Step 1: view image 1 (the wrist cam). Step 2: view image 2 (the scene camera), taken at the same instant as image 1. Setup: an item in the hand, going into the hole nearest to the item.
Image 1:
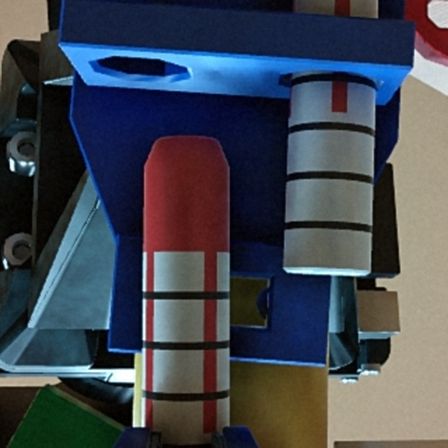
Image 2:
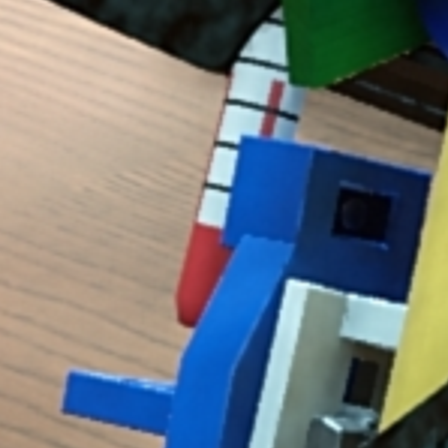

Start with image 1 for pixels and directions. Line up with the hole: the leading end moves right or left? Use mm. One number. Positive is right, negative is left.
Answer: -5
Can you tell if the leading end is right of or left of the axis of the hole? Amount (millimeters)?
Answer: right, 5 mm
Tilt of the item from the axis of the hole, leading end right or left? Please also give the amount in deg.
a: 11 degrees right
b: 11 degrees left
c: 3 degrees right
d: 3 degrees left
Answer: d
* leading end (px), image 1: (187, 139)
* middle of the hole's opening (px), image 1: (141, 69)
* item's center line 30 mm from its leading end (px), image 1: (185, 427)
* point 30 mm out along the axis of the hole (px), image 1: (122, 354)
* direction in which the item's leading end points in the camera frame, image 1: [0.00, -1.00, 0.09]
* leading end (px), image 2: (206, 331)
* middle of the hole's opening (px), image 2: (161, 387)
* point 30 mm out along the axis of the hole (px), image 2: (212, 130)
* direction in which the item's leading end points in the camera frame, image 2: [-0.24, 0.97, -0.02]
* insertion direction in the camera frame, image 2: [-0.20, 0.98, 0.02]
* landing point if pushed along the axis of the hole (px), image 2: (193, 392)
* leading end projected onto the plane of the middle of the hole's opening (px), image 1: (191, 73)
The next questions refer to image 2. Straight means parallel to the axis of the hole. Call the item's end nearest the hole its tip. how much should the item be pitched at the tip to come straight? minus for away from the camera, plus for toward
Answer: -2°
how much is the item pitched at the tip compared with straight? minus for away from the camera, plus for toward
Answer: +2°
